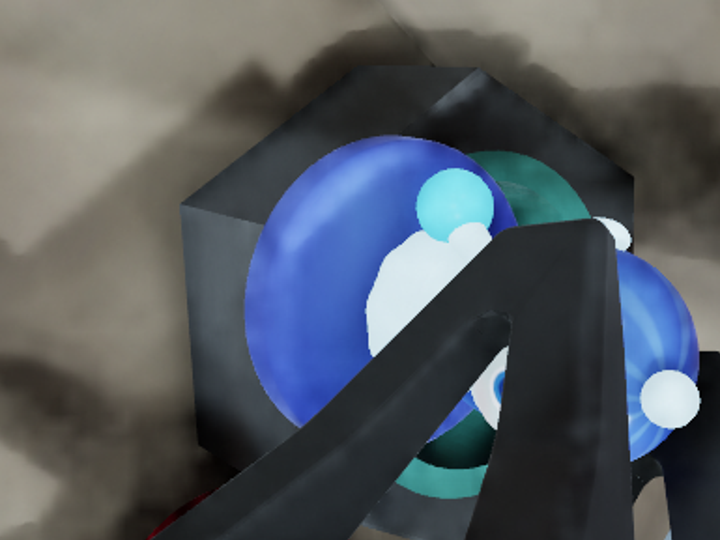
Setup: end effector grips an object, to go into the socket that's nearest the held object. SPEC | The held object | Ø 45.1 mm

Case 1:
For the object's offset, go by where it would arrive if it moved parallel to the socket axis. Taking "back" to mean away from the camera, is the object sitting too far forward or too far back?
too far forward

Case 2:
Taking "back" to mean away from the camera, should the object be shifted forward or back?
back

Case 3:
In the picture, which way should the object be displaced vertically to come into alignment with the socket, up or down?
Down

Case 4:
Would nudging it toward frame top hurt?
Yes

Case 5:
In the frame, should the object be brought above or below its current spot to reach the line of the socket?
Below
